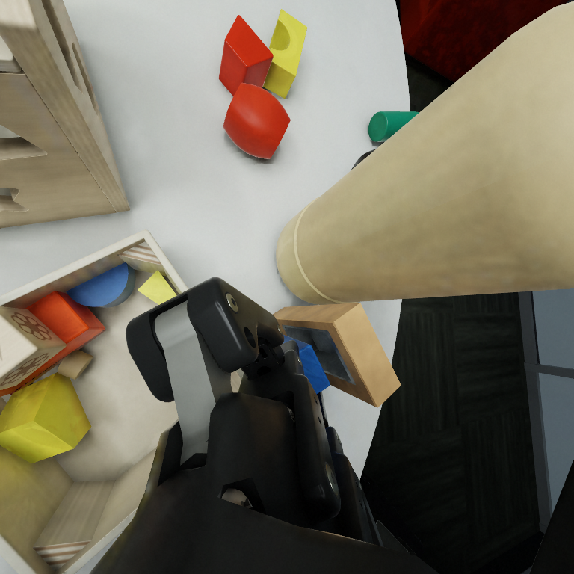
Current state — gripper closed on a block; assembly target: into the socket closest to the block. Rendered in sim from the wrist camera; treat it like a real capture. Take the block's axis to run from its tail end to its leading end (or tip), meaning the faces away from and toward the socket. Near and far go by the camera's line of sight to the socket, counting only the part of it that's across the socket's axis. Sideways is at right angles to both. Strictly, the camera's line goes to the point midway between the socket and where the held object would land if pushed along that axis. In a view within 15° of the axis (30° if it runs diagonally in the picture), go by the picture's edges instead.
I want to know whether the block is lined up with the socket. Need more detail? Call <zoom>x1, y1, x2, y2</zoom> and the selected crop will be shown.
<zoom>260, 310, 380, 430</zoom>
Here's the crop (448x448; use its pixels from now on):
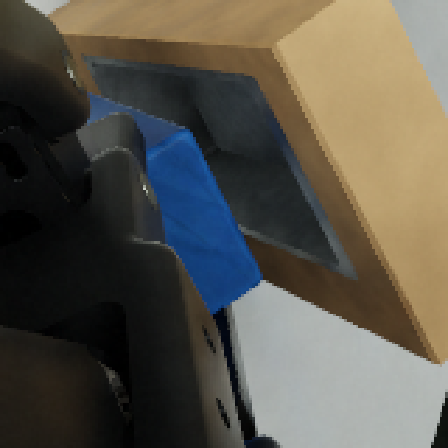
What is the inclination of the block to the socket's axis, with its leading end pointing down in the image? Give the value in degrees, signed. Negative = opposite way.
4.1
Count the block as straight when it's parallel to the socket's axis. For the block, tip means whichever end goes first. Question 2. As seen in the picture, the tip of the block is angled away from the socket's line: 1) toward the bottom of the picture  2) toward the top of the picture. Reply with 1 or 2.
1
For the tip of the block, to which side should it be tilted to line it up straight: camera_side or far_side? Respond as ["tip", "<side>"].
["tip", "far_side"]
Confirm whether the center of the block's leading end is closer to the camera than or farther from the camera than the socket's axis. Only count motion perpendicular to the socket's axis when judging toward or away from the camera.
farther
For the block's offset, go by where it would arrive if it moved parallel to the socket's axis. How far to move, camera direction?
9.6 mm toward the camera.
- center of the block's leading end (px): (164, 170)
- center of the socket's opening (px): (195, 148)
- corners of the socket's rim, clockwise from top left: (89, 62), (247, 84), (342, 267), (159, 192)
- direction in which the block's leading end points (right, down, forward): [0.85, -0.44, 0.29]
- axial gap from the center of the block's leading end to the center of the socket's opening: 4.5 mm
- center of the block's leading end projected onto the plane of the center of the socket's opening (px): (182, 157)
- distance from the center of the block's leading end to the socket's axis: 9.6 mm
